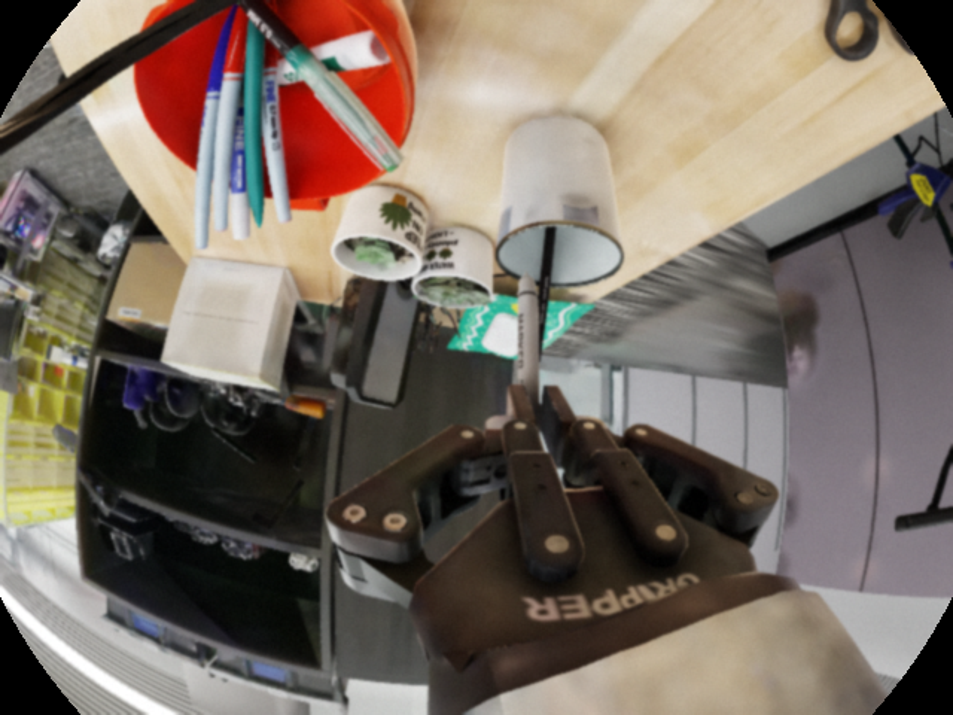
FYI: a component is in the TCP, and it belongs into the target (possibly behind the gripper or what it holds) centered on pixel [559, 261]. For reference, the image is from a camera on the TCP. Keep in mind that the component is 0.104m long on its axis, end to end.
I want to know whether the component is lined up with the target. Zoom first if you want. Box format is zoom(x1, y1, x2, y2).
zoom(370, 60, 670, 360)
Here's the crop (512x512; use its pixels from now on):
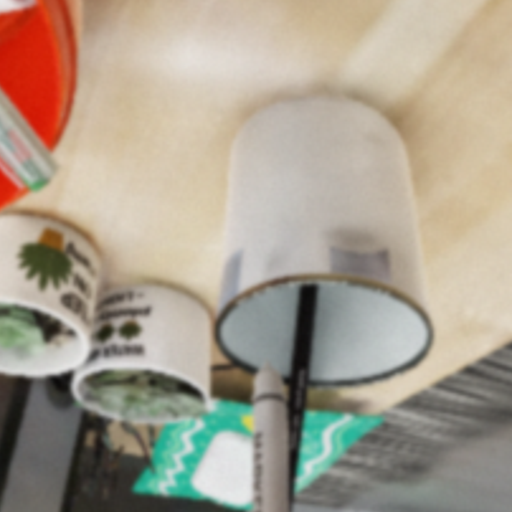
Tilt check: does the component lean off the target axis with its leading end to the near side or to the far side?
far side
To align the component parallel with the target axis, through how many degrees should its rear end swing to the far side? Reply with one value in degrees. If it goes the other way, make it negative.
9
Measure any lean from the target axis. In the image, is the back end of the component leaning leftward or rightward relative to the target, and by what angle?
Rightward, 4°
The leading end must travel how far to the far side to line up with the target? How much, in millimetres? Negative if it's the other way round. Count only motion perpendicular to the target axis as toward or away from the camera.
4.0
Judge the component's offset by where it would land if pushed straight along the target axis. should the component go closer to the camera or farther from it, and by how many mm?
farther from the camera, 4.0 mm
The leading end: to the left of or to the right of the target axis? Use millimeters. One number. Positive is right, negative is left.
-18.8
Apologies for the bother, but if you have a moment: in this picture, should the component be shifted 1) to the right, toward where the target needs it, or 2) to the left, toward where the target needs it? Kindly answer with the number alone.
1
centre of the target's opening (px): (324, 343)
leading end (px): (267, 359)
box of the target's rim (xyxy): [221, 283, 427, 388]
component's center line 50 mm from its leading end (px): (272, 500)
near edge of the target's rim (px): (329, 283)
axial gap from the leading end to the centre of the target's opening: 9.2 mm
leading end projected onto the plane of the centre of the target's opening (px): (267, 335)
